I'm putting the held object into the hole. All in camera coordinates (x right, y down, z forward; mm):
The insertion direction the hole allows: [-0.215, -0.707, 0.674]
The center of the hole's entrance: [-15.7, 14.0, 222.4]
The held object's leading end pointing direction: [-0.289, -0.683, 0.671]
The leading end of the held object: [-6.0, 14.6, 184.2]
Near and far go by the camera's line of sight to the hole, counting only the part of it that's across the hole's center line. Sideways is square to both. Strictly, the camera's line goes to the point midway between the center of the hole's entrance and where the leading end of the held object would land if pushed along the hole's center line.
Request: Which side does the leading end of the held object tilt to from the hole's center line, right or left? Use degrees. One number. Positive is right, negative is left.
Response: -4
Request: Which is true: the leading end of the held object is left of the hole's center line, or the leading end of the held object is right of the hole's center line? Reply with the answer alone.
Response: right
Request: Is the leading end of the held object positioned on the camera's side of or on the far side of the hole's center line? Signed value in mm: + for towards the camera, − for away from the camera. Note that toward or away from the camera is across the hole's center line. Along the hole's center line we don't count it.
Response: 26.6
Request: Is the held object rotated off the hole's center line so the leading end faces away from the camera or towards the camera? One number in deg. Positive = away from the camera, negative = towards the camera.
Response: 0
